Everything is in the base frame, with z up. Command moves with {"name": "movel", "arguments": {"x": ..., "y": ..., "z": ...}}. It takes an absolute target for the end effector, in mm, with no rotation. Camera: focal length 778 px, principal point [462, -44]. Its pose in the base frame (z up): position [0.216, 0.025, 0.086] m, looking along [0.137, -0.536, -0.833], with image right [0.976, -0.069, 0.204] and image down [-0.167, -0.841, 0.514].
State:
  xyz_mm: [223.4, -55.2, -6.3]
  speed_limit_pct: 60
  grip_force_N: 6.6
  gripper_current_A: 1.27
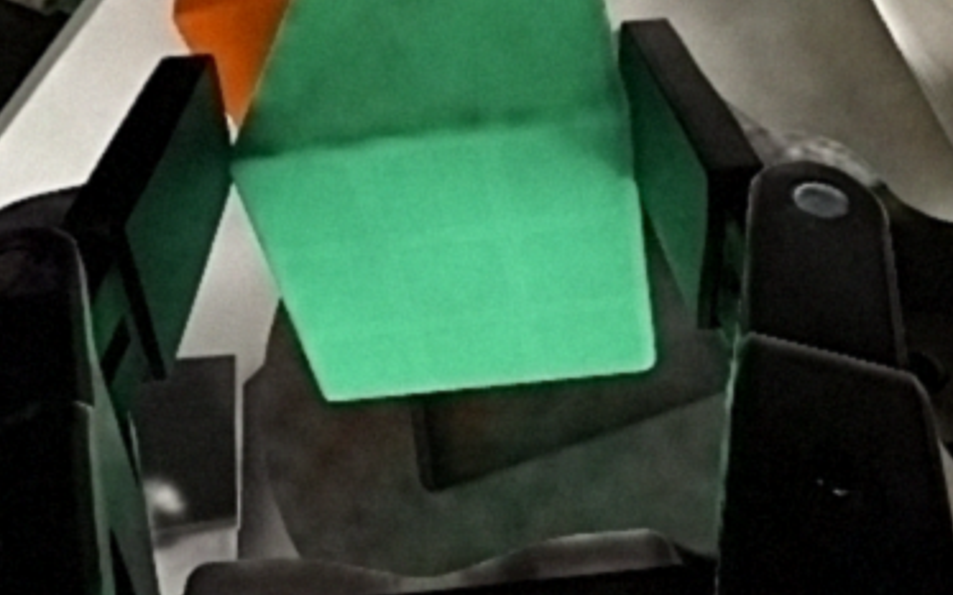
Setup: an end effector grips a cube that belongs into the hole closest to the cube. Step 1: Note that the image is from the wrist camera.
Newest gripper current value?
1.27 A

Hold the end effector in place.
{"name": "movel", "arguments": {"x": 223.4, "y": -55.2, "z": -6.3}}
